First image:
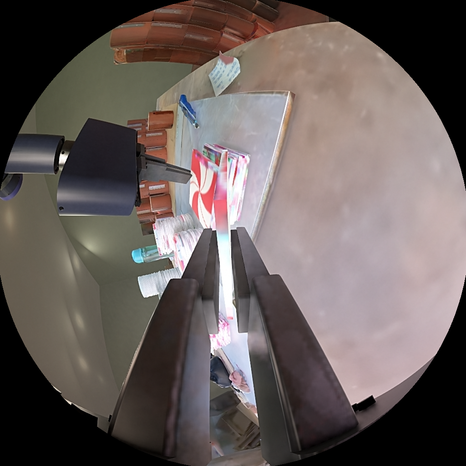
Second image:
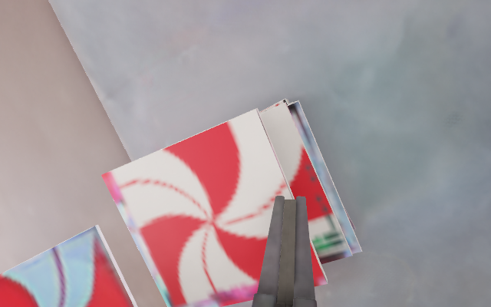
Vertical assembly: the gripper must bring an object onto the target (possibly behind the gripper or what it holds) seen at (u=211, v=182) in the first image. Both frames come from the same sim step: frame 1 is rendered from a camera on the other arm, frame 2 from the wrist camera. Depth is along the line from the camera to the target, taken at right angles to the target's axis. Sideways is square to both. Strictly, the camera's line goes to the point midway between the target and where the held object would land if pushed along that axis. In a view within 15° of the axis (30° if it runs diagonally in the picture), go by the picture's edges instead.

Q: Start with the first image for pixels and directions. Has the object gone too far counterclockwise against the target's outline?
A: No
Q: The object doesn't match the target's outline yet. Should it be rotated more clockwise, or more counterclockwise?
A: It should be rotated more counterclockwise.
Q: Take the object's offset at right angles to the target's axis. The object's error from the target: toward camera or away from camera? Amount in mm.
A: Toward camera, 10.5 mm.
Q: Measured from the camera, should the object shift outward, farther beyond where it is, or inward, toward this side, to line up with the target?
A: Outward
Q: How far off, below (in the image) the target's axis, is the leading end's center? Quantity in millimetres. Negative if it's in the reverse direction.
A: 11.1
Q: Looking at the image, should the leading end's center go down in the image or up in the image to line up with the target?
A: Up
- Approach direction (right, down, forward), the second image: [0.20, -0.22, 0.95]
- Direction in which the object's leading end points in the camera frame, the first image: [0.86, -0.20, 0.47]
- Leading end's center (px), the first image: x=203, y=190
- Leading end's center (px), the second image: x=211, y=223
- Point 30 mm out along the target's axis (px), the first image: x=192, y=184
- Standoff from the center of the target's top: 18.4 mm
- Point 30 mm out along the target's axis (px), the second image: x=232, y=234
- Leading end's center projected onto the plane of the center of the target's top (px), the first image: x=215, y=189
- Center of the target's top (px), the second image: x=244, y=210
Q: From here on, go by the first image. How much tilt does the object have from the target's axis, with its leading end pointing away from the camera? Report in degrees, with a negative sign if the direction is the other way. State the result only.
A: 0
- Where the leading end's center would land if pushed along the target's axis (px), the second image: x=220, y=209
